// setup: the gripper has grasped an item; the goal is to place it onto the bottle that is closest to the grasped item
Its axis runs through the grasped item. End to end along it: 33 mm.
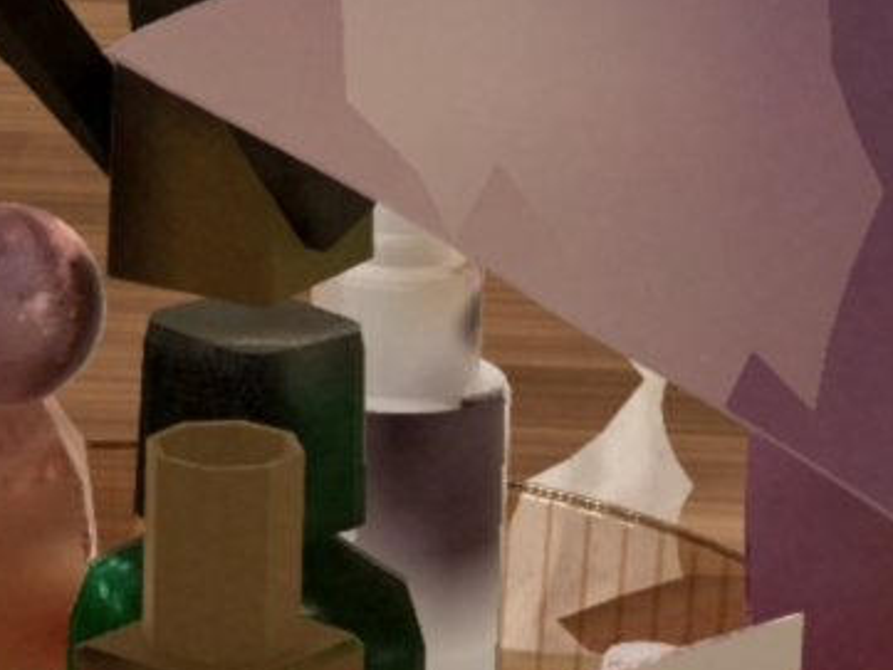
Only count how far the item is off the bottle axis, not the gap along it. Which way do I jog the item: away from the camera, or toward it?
away

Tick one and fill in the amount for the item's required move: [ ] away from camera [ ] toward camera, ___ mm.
Away from camera, 6.8 mm

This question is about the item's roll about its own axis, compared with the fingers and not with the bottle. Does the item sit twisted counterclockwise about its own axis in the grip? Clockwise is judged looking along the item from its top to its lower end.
Yes

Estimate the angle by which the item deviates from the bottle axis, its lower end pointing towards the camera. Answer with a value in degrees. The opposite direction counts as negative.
-1

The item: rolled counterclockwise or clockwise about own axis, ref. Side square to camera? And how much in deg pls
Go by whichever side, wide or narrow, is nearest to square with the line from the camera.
32 degrees clockwise

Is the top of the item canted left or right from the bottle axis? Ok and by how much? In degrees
1 degree left

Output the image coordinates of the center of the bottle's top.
(225, 445)

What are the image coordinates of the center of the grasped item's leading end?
(241, 265)

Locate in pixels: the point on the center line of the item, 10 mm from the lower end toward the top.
(242, 198)

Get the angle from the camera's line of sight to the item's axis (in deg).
73

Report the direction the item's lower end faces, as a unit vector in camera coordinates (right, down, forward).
[-0.01, 0.95, 0.32]

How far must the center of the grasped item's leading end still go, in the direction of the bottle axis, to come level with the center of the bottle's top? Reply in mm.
29.4 mm

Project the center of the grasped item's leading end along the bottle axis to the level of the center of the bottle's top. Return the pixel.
(236, 460)
